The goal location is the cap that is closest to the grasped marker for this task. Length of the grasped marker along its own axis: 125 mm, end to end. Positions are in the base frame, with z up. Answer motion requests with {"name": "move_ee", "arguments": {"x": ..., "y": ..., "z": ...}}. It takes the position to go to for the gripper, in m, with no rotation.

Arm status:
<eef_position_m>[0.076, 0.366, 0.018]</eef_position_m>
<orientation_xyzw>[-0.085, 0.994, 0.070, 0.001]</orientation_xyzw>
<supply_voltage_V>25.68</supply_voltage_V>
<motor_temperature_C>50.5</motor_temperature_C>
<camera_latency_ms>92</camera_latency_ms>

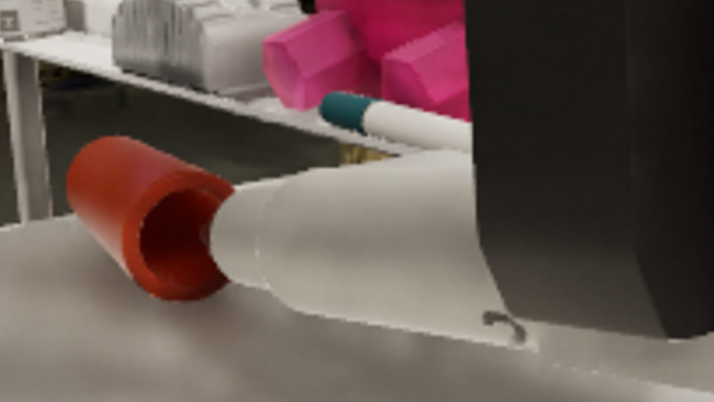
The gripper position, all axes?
[0.076, 0.366, 0.018]
